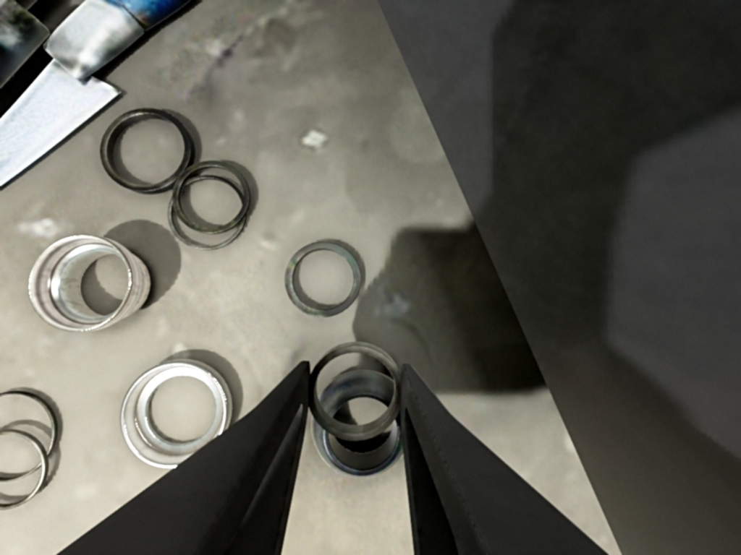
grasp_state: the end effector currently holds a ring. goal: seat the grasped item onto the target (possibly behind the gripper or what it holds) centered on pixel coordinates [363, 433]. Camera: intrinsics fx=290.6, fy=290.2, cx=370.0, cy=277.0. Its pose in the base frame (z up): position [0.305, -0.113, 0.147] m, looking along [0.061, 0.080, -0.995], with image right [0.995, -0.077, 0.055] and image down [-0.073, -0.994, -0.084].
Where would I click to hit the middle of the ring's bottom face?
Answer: (355, 386)

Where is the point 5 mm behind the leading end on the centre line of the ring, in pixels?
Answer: (355, 392)

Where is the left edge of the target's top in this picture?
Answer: (320, 436)

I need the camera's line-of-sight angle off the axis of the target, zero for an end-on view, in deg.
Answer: 24

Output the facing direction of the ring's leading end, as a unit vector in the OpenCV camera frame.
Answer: [-0.02, -0.03, 1.00]

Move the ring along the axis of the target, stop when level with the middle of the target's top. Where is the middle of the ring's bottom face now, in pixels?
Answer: (355, 375)

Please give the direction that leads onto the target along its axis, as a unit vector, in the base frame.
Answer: [0.00, 0.00, -1.00]

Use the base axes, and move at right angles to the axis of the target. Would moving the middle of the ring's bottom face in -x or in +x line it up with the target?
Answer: +x

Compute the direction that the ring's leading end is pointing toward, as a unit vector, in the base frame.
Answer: [0.04, 0.11, -0.99]

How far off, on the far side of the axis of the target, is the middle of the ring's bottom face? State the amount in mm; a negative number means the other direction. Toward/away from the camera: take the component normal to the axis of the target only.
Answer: -24.8

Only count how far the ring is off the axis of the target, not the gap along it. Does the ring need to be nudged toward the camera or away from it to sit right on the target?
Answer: Away from it

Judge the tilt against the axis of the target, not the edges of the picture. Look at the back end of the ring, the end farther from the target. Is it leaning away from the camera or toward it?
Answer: Away

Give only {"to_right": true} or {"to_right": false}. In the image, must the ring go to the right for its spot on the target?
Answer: {"to_right": true}
